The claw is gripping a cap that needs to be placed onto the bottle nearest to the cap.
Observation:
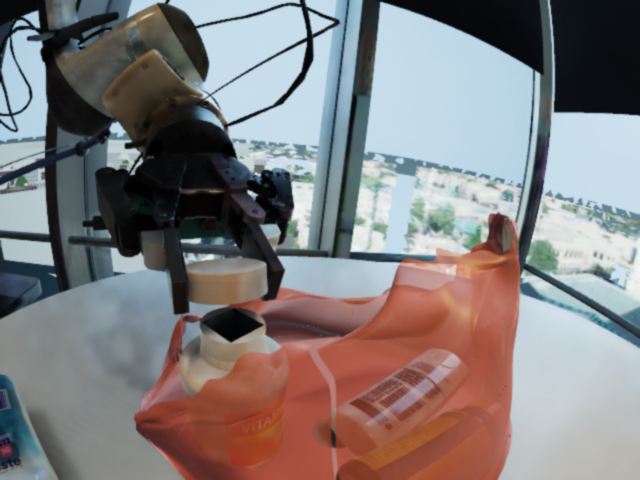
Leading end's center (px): [225, 292]
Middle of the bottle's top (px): [232, 323]
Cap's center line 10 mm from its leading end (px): [223, 270]
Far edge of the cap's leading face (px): [226, 282]
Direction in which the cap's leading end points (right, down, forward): [0.02, 1.00, 0.10]
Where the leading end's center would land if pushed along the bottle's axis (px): [225, 316]
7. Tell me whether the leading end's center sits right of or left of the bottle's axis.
Left
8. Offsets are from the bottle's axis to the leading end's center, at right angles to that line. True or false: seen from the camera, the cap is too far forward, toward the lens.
False
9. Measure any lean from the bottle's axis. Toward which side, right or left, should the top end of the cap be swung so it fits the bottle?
right
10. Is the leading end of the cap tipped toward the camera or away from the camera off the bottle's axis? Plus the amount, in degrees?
Toward, 12 degrees
